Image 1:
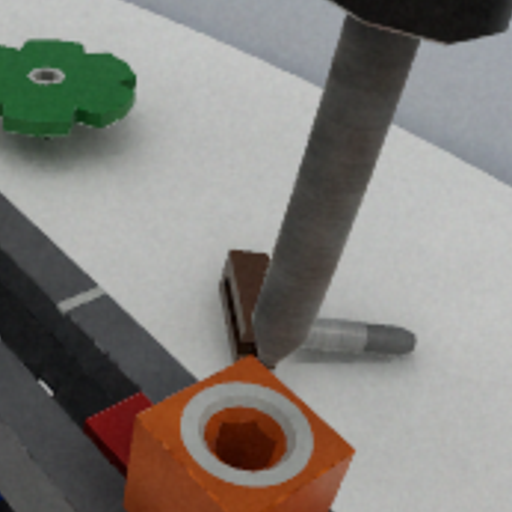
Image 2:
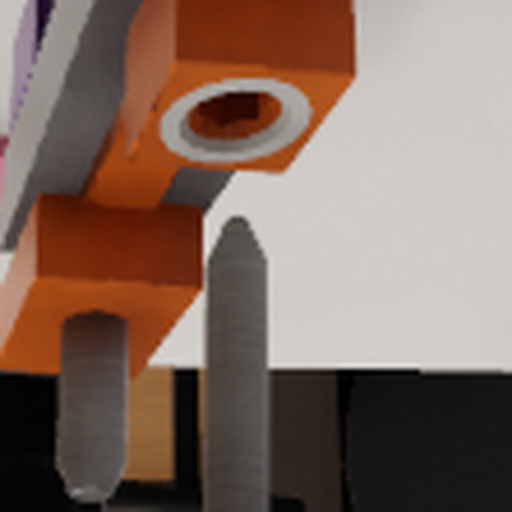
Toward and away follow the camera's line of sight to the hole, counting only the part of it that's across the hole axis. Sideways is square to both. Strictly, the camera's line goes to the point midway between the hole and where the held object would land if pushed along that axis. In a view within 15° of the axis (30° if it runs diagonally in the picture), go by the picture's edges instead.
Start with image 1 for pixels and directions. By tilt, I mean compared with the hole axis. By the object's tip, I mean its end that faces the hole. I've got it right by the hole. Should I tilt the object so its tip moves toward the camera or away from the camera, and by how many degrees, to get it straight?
Tip toward the camera, 2°
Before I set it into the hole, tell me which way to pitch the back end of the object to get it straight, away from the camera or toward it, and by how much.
Away from the camera by 2°
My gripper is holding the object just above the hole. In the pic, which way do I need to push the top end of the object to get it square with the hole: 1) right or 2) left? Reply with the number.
2
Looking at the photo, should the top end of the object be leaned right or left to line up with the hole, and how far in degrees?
Left, 3°
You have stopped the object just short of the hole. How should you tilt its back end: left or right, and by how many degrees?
Left, 3°
